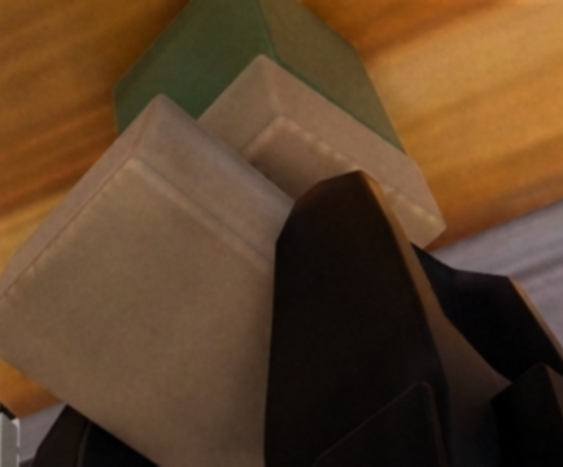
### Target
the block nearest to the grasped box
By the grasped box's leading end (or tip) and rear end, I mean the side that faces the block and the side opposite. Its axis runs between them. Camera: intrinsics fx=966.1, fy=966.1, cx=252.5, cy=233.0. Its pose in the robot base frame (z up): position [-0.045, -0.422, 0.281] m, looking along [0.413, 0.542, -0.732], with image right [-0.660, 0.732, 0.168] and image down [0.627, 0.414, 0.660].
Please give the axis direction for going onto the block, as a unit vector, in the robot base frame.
[0.00, 0.00, -1.00]

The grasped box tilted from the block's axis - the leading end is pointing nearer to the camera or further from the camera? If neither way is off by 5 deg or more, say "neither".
Further
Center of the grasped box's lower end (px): [286, 334]

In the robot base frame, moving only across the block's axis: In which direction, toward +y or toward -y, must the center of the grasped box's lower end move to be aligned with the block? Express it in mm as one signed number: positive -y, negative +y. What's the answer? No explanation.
-1

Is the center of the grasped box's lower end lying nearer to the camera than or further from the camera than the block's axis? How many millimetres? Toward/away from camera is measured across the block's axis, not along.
1 mm further

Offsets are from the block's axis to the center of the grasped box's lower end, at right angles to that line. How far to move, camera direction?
1 mm toward the camera.

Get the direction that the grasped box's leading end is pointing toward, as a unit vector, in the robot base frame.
[-0.05, 0.31, -0.95]
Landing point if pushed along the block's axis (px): [268, 264]

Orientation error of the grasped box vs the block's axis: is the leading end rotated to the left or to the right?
Right

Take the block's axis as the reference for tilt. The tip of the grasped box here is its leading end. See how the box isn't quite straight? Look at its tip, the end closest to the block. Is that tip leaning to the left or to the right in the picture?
Right

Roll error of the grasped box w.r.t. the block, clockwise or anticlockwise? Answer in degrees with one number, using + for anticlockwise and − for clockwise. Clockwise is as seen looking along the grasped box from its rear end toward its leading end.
1
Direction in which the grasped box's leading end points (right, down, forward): [0.10, -0.53, 0.84]
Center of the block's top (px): [289, 253]
